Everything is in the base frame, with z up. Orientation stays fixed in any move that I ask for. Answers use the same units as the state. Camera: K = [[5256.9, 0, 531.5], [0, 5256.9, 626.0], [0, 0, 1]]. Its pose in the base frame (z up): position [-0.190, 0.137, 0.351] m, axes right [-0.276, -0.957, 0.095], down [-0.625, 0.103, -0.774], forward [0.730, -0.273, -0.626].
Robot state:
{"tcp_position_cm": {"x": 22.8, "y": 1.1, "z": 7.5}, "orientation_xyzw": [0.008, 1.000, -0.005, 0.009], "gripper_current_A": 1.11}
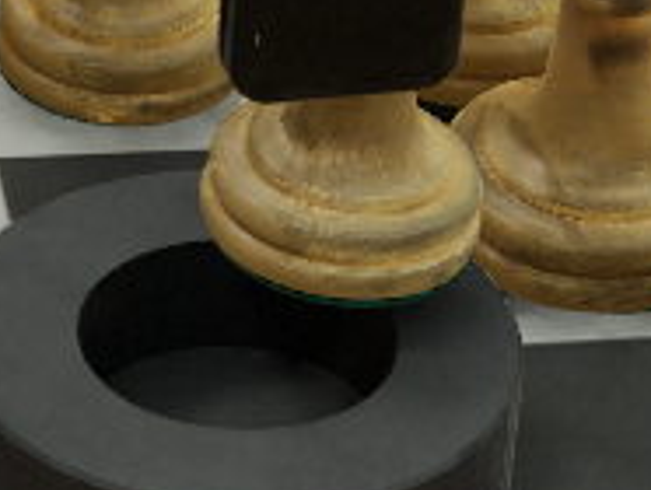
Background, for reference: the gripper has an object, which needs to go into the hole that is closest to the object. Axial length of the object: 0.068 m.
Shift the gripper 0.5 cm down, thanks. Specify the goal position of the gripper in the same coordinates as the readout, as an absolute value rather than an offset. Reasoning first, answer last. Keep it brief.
Now at {"x": 22.8, "y": 1.1, "z": 7.5}
Move by {"x": 0.0, "y": 0.0, "z": -0.5}
x: 22.8 + 0.0 = 22.8
y: 1.1 + 0.0 = 1.1
z: 7.5 - 0.5 = 7.0
Final answer: {"x": 22.8, "y": 1.1, "z": 7.0}
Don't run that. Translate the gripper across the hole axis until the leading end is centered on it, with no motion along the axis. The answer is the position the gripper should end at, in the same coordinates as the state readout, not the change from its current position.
{"x": 22.2, "y": 2.3, "z": 7.5}
